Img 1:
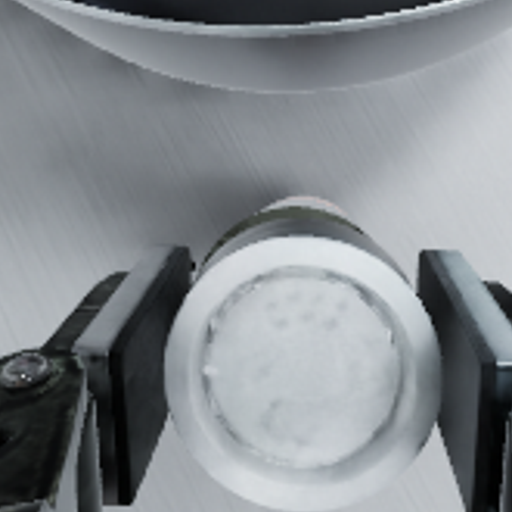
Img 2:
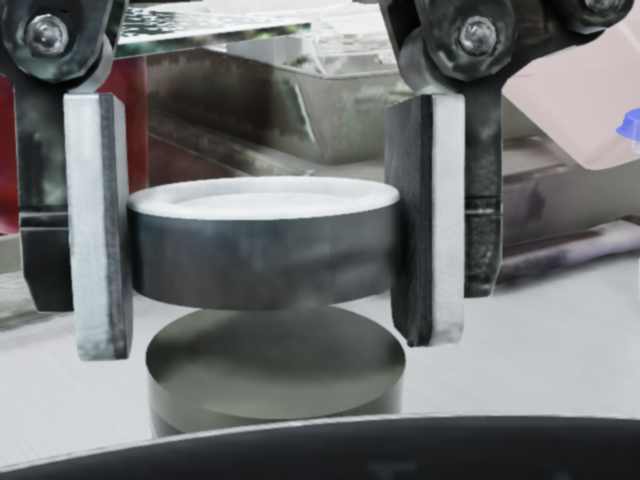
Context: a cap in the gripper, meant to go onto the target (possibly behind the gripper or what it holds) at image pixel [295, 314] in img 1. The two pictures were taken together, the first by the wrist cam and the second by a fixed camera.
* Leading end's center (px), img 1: (301, 338)
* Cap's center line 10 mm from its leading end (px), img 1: (301, 368)
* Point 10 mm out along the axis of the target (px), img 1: (292, 328)
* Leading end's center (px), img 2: (267, 275)
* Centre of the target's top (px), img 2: (276, 350)
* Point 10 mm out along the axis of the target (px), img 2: (278, 292)
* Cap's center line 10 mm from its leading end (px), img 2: (265, 211)
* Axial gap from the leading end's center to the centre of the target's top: 12 mm
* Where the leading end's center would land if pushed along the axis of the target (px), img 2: (265, 348)
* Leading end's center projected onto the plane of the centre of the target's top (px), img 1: (304, 319)
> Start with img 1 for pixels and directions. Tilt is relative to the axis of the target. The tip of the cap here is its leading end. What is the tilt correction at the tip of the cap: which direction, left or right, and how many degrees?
Right, 2°
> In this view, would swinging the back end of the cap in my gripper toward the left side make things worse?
No
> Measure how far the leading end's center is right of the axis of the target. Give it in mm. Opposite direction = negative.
2
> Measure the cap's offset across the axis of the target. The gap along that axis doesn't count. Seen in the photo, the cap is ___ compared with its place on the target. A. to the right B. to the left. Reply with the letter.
A
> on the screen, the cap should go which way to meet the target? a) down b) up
b
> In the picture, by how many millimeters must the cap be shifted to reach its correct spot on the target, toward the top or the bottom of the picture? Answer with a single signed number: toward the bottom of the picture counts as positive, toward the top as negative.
-1 mm
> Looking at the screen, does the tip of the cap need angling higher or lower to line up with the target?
Lower
